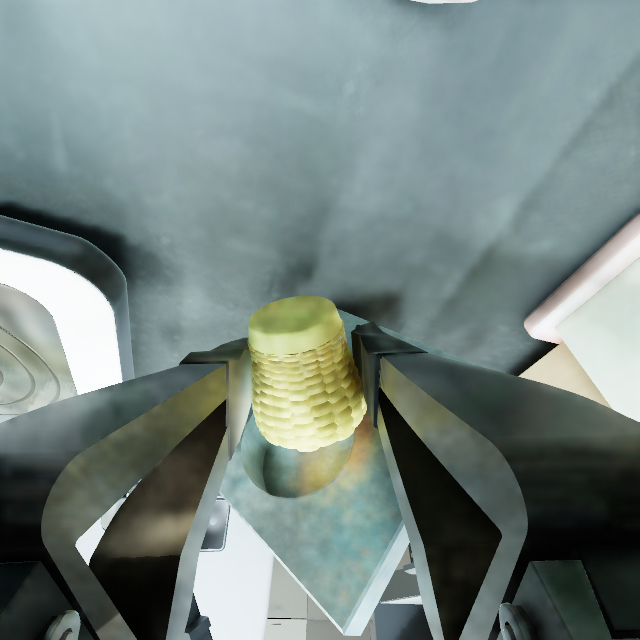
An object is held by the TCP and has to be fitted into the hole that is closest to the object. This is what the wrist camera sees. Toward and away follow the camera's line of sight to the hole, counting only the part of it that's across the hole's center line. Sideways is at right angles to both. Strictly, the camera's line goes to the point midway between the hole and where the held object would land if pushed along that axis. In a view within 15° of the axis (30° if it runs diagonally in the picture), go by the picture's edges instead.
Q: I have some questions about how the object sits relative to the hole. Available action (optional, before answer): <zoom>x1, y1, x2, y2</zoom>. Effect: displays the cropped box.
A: <zoom>130, 280, 430, 580</zoom>
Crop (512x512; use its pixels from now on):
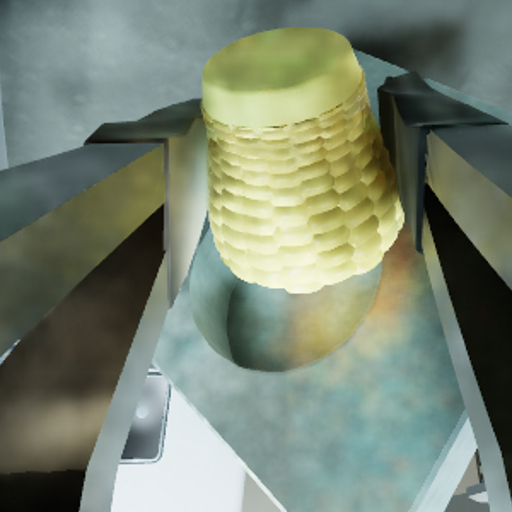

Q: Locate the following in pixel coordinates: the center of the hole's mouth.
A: (283, 263)

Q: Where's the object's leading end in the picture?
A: (310, 219)

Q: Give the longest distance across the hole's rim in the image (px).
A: 207

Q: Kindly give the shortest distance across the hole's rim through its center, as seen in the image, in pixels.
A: 176

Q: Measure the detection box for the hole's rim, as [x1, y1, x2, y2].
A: [190, 178, 381, 371]

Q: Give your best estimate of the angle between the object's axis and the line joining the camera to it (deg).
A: 49

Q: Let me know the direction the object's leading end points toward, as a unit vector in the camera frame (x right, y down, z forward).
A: [0.15, 0.89, 0.44]

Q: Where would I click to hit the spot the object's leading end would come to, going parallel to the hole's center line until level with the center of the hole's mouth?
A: (317, 233)

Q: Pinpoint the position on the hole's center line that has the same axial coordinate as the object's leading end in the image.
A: (275, 249)

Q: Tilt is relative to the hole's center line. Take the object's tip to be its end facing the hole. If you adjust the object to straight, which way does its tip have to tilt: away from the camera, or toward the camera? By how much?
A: Away from the camera, 15 degrees

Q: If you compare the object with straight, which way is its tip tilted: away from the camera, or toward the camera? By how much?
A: Toward the camera, 15 degrees

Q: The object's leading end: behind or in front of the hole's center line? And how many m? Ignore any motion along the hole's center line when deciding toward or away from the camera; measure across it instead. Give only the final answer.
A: 0.0018 m behind

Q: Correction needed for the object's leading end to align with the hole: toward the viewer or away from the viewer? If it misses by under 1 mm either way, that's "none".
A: Toward

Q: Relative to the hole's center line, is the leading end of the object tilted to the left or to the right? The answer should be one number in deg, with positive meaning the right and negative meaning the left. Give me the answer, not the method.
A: -12

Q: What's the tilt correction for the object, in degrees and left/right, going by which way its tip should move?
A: 12° right

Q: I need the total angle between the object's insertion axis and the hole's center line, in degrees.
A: 19
